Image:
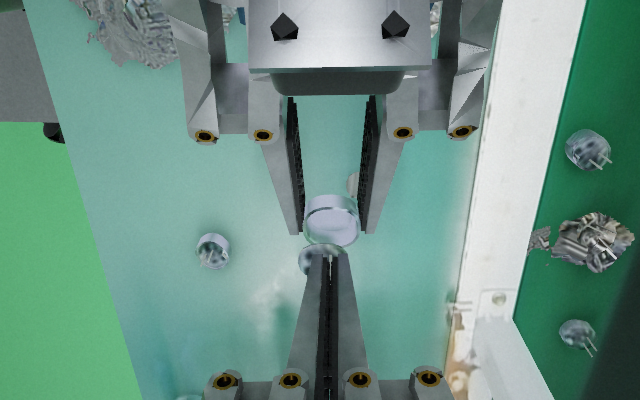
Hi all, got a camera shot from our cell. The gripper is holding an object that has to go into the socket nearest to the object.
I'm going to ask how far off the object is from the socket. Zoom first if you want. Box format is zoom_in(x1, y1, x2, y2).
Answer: zoom_in(240, 150, 410, 320)
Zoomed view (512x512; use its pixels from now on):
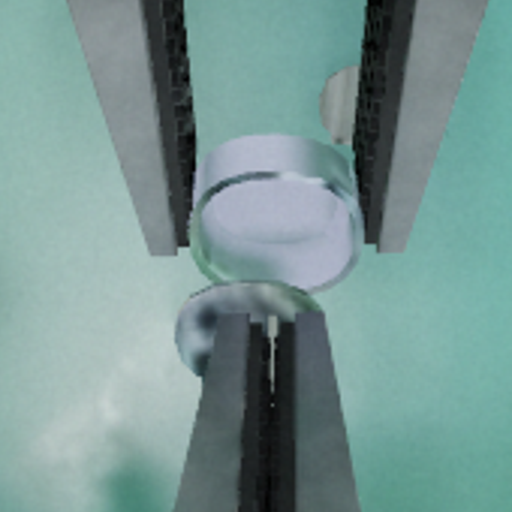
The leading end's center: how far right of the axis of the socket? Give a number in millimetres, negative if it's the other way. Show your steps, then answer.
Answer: Leading end at (250, 332), socket at (276, 235)
Gap along the axis ≈ 3.2 mm
Pushed straight in, it lands at (251, 320)
Its miss has a component of 26.2 px left
Scale that way ≈ 6.4 px/mm
Offset = 26.2 / 6.4 = 4.1 mm
Final answer: -4.1
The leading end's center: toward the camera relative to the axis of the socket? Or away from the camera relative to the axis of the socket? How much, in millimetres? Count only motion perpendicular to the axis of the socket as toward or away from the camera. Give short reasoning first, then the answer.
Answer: Leading end at (250, 332), socket at (276, 235)
Gap along the axis ≈ 3.2 mm
Pushed straight in, it lands at (251, 320)
Its miss has a component of 84.8 px away from the camera
Scale that way ≈ 5.36 px/mm
Offset = 84.8 / 5.36 = 15.8 mm
Final answer: away, 15.8 mm
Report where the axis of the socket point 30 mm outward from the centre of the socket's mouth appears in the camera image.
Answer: (279, 352)
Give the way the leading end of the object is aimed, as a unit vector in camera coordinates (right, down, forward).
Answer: [0.03, -0.47, 0.88]
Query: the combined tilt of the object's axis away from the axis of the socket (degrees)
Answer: 1 degree
